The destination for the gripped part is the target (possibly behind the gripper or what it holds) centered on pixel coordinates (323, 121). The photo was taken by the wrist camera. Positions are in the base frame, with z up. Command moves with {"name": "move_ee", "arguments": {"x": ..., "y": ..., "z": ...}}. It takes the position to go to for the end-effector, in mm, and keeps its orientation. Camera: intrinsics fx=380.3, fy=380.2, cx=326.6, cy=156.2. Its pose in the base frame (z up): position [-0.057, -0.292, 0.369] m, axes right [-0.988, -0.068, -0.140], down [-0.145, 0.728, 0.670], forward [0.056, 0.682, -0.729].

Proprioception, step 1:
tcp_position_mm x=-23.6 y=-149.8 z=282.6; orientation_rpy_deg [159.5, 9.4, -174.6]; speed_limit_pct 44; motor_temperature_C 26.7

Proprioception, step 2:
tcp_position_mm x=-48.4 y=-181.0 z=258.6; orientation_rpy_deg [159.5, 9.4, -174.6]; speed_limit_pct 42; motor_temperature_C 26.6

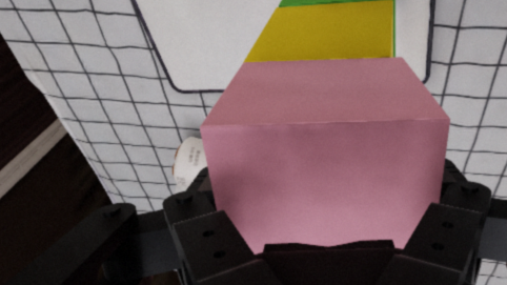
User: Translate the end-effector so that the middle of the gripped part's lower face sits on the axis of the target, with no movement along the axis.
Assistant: {"name": "move_ee", "arguments": {"x": -45.4, "y": -174.9, "z": 258.6}}
